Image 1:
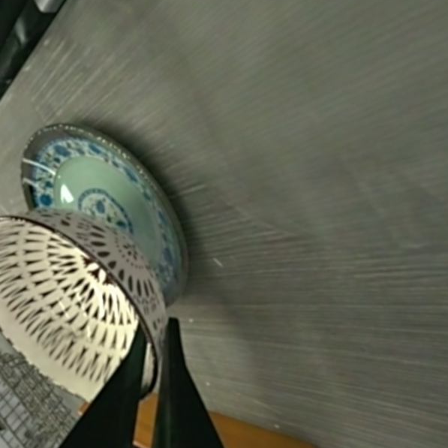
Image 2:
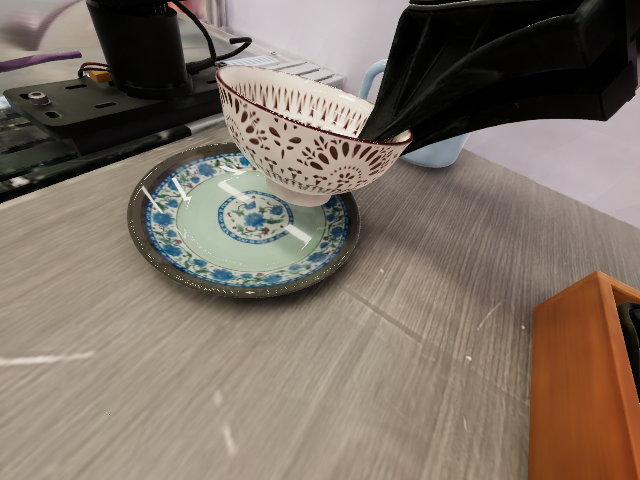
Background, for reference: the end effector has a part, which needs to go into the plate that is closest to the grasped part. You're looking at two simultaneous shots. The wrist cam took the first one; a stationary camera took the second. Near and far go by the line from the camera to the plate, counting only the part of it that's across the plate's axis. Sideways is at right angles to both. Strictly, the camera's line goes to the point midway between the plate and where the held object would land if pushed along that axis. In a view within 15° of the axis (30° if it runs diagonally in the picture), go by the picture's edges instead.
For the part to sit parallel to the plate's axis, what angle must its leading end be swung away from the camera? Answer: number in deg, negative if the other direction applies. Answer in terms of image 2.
8

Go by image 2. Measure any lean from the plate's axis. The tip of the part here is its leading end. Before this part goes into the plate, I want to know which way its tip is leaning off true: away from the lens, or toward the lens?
Toward the lens

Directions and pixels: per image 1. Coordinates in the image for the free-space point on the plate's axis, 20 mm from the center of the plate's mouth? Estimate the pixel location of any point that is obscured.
[69, 245]

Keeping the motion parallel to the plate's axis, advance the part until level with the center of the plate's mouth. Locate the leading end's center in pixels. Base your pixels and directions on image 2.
[296, 196]

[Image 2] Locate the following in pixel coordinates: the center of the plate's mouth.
[256, 199]

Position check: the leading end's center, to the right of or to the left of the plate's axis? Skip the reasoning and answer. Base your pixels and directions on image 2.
Right

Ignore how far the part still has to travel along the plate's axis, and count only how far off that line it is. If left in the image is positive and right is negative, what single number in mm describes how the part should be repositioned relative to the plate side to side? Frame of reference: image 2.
+28.9 mm

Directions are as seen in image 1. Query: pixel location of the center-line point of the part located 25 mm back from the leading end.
[93, 277]

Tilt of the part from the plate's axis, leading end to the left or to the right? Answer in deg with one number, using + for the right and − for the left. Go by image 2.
-6

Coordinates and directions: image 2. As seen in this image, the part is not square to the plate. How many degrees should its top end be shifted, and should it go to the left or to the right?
6 degrees, to the left

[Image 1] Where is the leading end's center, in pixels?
[115, 254]

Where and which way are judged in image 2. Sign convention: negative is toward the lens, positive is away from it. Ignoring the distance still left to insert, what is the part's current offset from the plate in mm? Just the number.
7.7

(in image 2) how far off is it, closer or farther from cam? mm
farther, 7.7 mm

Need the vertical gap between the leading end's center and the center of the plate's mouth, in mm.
8.0 mm

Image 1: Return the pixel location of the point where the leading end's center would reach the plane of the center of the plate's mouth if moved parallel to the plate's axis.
[123, 247]

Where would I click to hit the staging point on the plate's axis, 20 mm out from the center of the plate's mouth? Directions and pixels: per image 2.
[256, 175]

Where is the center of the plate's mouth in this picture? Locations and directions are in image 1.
[90, 230]

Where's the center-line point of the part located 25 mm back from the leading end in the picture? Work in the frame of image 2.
[306, 156]

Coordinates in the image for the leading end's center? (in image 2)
[298, 188]

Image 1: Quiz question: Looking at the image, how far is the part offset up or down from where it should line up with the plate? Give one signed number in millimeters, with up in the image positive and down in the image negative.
-23.9 mm

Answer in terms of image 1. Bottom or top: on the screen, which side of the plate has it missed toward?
bottom
